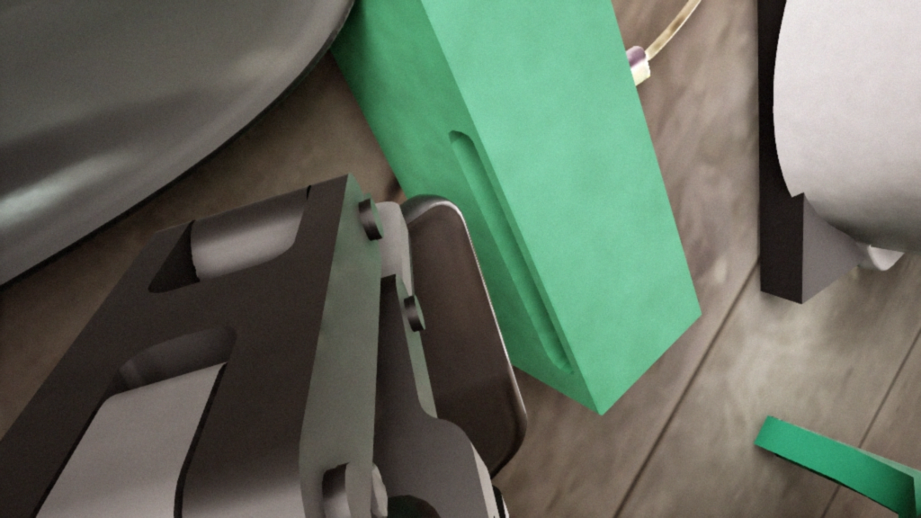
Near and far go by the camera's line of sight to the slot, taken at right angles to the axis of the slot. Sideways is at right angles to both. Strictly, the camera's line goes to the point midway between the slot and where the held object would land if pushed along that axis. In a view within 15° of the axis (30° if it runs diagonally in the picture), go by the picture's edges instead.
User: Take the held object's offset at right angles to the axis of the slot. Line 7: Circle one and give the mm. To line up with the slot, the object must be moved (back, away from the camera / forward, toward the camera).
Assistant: Forward, toward the camera, 4.0 mm
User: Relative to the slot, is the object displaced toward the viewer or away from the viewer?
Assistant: Away from the viewer
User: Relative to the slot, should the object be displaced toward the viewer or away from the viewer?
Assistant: Toward the viewer
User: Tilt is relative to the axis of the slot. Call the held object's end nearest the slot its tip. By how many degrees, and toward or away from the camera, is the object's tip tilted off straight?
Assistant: 13 degrees, away from the camera.
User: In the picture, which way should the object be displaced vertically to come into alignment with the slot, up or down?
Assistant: Up
